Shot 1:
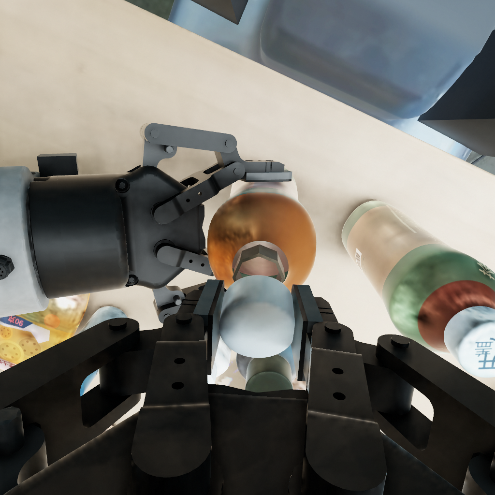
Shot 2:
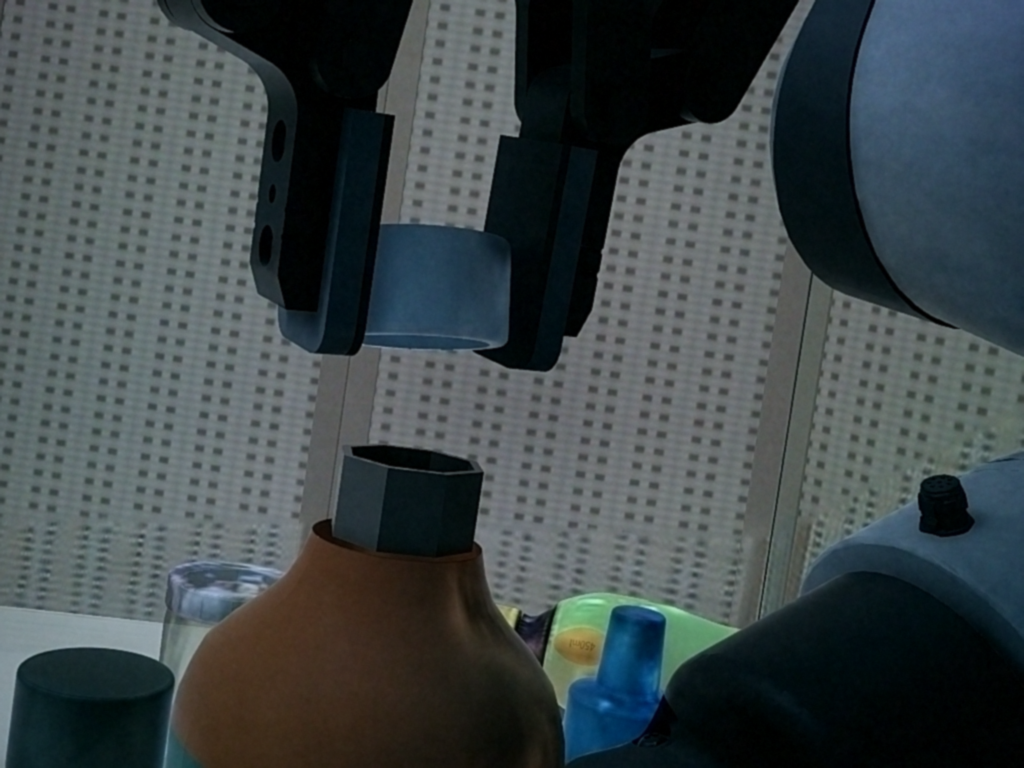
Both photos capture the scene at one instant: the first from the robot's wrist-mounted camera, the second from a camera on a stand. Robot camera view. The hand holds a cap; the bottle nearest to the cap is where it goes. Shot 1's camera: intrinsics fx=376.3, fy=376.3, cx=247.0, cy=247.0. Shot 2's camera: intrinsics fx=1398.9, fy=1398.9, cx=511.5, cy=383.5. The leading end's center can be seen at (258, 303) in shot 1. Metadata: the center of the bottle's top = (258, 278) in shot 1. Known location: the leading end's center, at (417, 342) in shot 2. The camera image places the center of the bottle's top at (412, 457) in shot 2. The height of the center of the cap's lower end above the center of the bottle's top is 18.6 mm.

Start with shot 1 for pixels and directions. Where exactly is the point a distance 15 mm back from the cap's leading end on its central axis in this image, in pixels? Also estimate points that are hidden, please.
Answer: (257, 327)

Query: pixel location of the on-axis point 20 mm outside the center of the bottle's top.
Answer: (257, 297)

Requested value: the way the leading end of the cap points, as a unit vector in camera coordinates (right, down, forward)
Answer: [0.04, -0.50, 0.86]

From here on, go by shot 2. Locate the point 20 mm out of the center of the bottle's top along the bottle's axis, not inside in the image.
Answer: (429, 336)

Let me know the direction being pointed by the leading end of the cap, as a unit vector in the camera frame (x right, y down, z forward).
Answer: [-0.03, 1.00, -0.07]

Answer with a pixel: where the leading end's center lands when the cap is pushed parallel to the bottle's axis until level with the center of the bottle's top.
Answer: (401, 453)

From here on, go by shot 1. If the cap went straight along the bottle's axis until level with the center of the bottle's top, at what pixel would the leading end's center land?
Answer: (258, 285)

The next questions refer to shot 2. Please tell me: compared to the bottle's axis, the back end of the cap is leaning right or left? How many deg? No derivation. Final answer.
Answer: left, 5.9 degrees

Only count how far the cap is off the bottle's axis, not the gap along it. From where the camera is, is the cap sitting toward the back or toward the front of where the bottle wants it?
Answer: back

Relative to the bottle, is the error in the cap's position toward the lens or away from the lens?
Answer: Away from the lens

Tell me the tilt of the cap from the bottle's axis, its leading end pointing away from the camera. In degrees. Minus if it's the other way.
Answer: -10.6

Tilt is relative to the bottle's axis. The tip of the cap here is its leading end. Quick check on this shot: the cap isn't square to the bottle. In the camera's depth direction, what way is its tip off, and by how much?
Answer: Toward the camera, 10.6°

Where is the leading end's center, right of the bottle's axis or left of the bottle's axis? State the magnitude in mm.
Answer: left, 1.8 mm

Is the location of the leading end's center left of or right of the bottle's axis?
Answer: left

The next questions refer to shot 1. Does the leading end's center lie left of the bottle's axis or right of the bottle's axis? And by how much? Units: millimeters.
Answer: right, 0.3 mm
